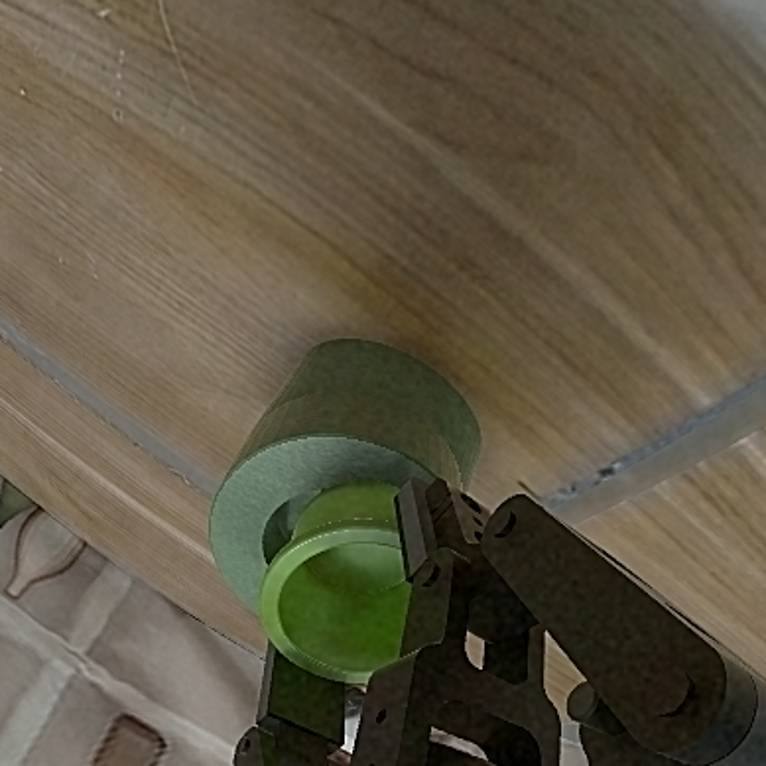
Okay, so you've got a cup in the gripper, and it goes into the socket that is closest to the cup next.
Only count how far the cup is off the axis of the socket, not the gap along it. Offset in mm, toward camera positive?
11 mm

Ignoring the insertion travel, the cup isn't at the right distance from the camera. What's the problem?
It's too close to the camera.

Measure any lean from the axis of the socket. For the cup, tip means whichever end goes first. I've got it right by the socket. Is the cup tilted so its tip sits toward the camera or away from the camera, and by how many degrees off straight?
Tip away from the camera, 4°

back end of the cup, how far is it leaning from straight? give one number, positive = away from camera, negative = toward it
-4°

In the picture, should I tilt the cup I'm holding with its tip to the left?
No

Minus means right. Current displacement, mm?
-7 mm

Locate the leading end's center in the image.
(362, 538)

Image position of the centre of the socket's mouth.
(335, 552)

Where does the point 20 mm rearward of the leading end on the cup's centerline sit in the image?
(362, 578)

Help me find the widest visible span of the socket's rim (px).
150

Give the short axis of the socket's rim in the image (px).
117

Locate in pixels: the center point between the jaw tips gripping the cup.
(367, 584)

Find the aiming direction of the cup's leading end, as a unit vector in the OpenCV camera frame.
[0.01, -0.32, 0.95]

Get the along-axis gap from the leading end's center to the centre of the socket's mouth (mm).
5

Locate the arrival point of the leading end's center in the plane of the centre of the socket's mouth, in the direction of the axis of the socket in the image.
(363, 529)

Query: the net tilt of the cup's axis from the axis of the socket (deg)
6
